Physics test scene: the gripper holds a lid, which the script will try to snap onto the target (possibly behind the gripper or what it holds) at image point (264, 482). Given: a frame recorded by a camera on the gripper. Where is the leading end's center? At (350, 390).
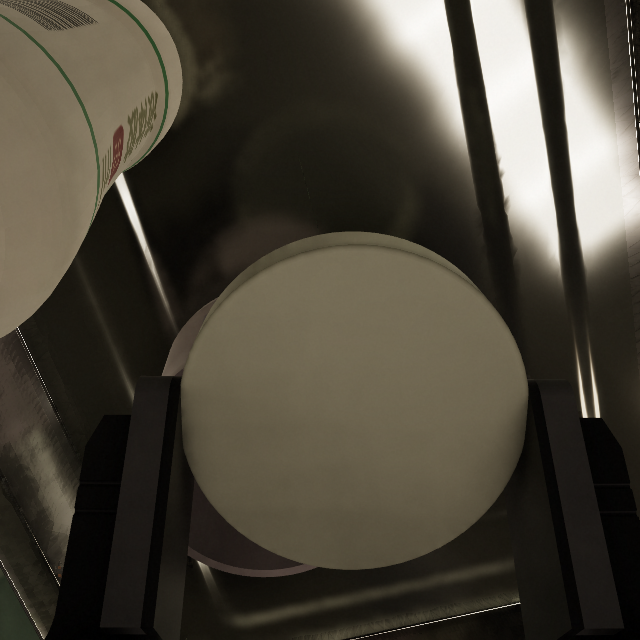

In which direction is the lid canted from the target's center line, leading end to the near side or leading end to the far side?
far side

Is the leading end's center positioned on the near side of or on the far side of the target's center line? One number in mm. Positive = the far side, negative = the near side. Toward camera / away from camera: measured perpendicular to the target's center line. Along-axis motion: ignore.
-23.3

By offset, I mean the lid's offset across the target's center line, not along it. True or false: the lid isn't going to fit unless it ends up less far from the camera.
False

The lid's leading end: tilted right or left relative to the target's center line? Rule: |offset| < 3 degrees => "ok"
ok

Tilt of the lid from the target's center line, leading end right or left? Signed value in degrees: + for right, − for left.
1
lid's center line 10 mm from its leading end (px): (353, 415)
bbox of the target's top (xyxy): [140, 375, 385, 577]
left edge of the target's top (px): (140, 486)
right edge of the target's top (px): (387, 479)
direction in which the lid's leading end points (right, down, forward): [-0.01, -0.28, 0.96]
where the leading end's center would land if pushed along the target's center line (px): (347, 369)
